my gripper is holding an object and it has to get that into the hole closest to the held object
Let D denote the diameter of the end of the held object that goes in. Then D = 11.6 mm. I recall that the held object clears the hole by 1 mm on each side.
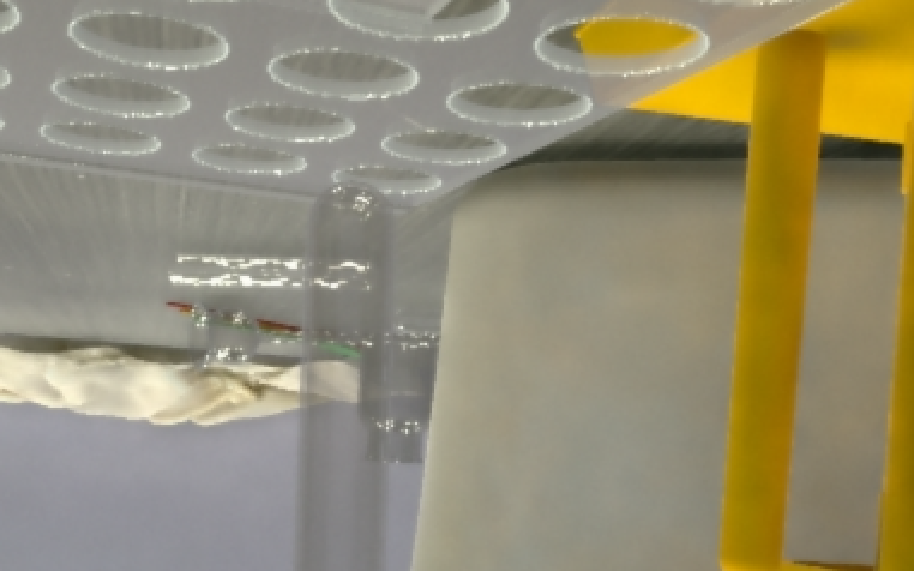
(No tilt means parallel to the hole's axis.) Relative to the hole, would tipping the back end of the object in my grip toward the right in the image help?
No
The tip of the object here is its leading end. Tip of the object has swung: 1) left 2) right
1
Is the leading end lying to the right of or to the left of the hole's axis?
Left
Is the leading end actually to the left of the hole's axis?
Yes
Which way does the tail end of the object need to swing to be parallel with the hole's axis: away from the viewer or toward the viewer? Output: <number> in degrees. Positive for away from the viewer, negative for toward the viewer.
5
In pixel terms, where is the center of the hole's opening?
[386, 180]
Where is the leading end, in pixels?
[353, 183]
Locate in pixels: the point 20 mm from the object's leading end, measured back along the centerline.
[347, 334]
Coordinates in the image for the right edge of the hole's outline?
[439, 184]
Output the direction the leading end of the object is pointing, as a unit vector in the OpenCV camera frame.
[0.04, -1.00, 0.09]
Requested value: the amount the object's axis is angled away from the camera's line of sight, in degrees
72
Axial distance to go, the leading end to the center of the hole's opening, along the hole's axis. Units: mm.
1.0 mm
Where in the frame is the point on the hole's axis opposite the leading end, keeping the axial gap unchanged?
[386, 188]
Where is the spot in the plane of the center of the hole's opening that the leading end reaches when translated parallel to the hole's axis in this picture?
[354, 175]
